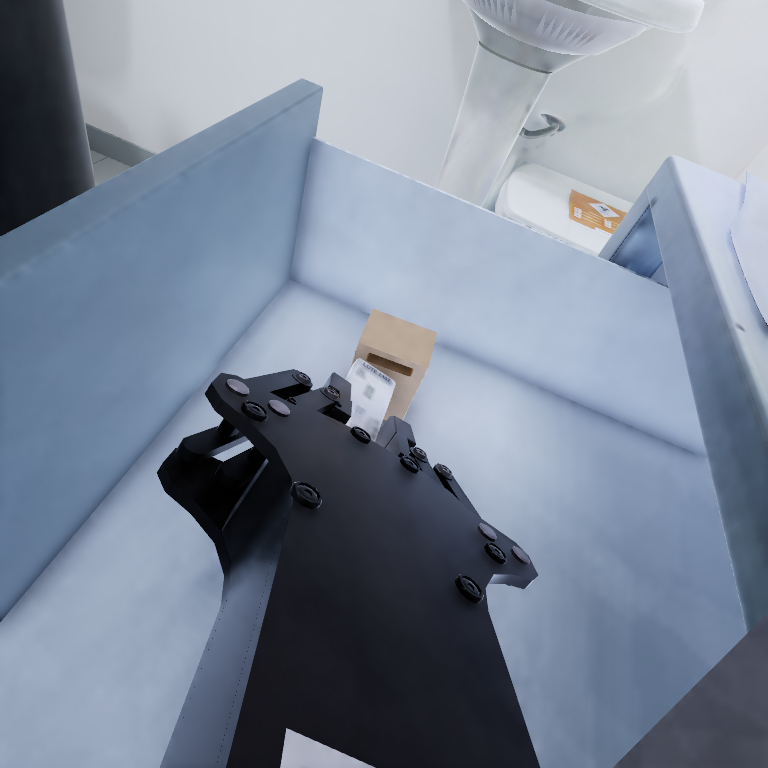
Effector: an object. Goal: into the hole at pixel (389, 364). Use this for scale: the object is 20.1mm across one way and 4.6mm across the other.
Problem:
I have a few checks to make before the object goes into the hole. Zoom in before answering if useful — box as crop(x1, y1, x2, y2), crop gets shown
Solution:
crop(330, 350, 450, 470)
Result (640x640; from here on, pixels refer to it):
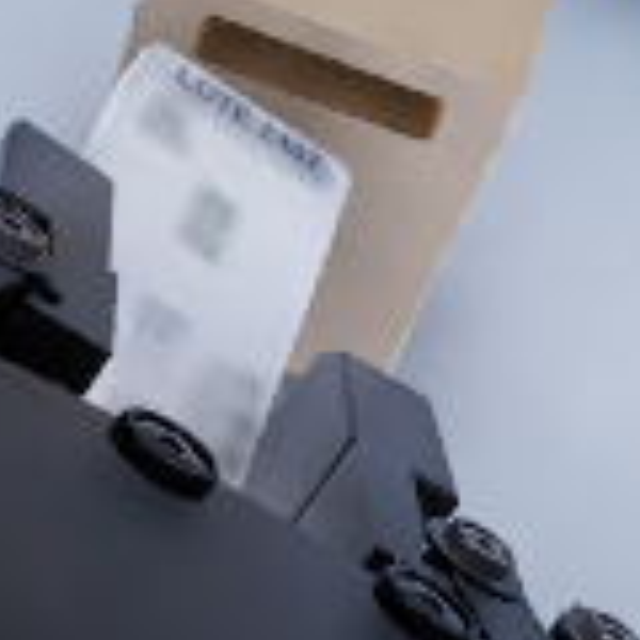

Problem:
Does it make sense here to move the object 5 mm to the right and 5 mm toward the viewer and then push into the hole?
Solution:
Not yet. Swing the object's rear end 6.0 degrees away from the viewer, pivoting on its leading end. Roll it 15.3 degrees anticlockwise, as seen from its rear end. Then make that move, and slide it straight in.

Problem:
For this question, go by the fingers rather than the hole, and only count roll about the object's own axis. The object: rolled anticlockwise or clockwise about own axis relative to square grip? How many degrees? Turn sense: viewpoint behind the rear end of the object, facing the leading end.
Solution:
2.0 degrees anticlockwise

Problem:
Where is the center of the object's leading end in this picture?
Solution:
(242, 119)

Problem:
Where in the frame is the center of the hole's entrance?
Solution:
(318, 78)

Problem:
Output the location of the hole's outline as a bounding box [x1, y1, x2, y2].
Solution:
[189, 11, 448, 144]

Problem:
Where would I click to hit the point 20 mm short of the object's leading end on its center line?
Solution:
(175, 274)

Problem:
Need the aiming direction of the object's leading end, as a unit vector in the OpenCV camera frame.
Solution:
[0.23, -0.60, 0.77]

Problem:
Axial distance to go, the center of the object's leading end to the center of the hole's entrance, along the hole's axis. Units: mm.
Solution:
3 mm

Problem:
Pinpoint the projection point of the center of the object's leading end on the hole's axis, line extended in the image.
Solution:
(310, 100)

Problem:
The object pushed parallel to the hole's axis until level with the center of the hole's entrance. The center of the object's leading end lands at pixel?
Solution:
(250, 97)

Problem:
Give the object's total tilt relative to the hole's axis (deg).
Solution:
6.3
